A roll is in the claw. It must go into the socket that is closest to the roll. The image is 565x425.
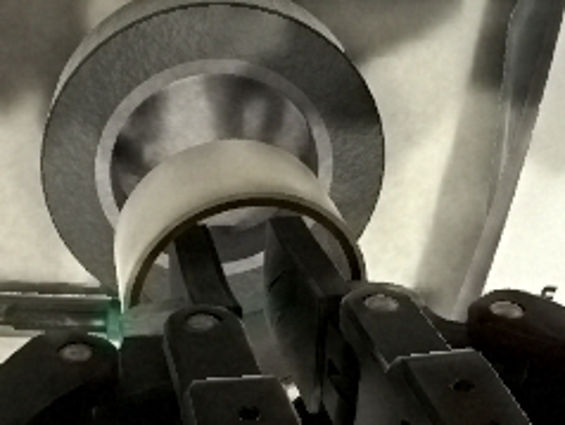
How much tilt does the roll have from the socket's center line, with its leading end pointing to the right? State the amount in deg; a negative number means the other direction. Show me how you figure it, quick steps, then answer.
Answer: Leading end at (225, 242)
20 mm back along its center line: (244, 295)
If it were straight, that would be at (233, 297)
The difference has a component of 11.4 px to the right
At about 5.52 px/mm, that's 11.4 / 5.52 = 2.1 mm
Its tail end leans asin(2.1 / 20) = 6° that way, so its leading end points to the left
Answer: -6
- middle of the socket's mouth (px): (215, 173)
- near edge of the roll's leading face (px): (210, 141)
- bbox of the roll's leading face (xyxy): [114, 139, 331, 334]
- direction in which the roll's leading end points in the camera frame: [-0.02, -0.39, 0.92]
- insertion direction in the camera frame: [0.08, -0.40, 0.91]
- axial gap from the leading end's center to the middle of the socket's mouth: 31.1 mm
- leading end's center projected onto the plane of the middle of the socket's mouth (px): (215, 176)
